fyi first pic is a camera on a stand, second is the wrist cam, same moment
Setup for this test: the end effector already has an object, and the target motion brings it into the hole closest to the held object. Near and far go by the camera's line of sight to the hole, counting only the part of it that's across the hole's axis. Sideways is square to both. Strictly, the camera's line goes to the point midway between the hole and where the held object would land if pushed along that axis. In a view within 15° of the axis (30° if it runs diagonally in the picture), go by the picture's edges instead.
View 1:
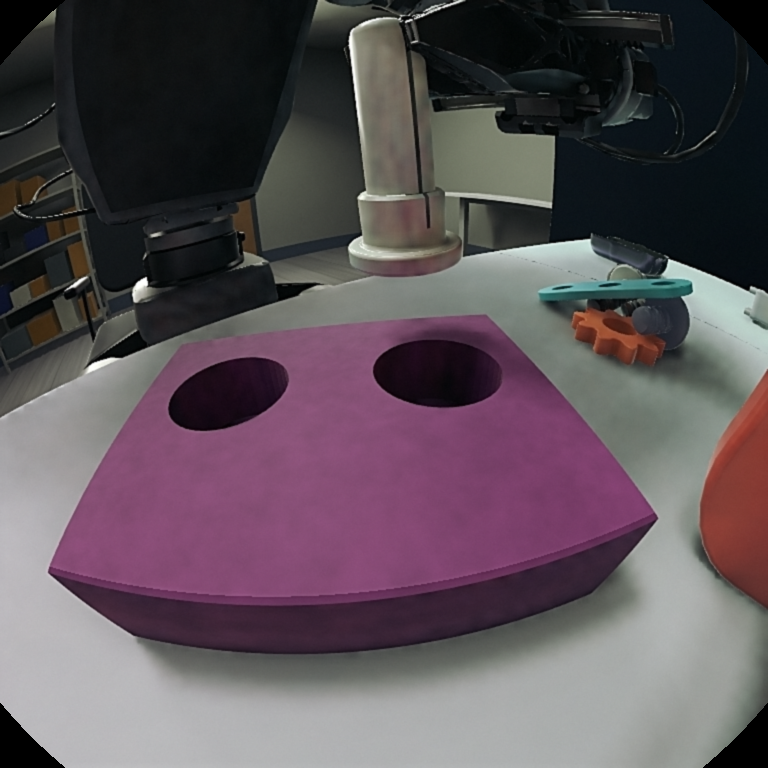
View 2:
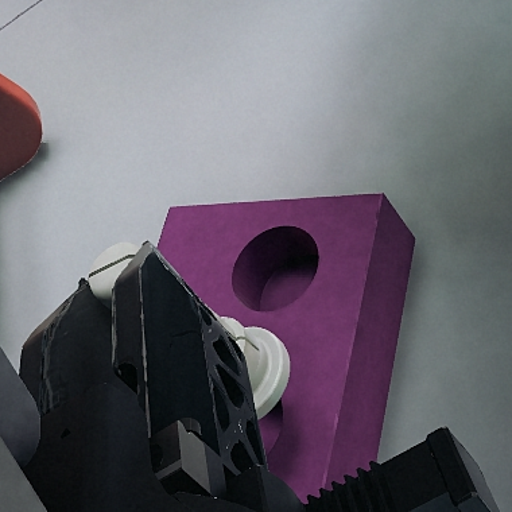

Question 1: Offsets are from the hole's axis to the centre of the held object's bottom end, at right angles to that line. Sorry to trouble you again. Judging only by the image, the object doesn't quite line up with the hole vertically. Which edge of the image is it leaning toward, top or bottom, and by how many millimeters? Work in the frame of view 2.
Top, 11.0 mm
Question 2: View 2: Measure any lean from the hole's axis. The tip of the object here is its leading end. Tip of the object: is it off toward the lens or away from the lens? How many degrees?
Toward the lens, 7°
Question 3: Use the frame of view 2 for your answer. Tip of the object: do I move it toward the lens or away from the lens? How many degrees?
Away from the lens, 7°
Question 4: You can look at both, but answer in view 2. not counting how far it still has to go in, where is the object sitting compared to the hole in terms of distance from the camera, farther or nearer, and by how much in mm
nearer, 12.2 mm
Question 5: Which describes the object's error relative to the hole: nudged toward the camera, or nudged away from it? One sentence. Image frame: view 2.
It's nudged toward the camera.
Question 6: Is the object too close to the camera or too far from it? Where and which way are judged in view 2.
Too close
